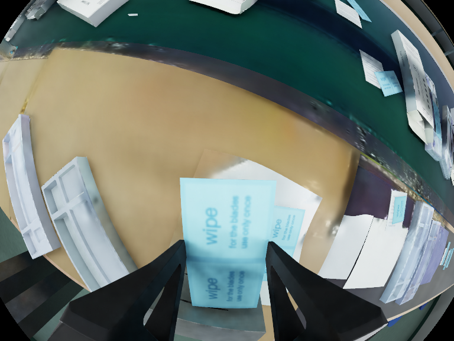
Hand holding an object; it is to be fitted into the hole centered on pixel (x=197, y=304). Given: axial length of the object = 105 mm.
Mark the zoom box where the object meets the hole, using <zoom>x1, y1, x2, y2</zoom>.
<zoom>80, 81, 340, 341</zoom>
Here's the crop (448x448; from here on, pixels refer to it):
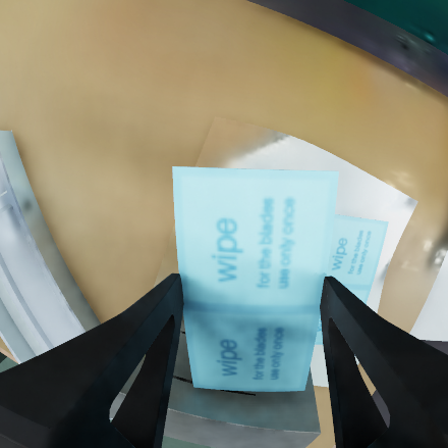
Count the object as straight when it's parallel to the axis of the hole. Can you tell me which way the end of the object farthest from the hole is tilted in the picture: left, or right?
Left
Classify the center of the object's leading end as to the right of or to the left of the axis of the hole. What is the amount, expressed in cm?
2.1 cm right
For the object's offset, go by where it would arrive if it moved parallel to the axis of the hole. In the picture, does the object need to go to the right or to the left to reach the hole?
It needs to go to the left.
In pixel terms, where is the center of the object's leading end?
(249, 390)
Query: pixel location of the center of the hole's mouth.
(202, 384)
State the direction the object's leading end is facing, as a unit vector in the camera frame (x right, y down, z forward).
[-0.03, 0.98, 0.19]
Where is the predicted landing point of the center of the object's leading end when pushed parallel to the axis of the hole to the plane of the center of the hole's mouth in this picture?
(244, 398)
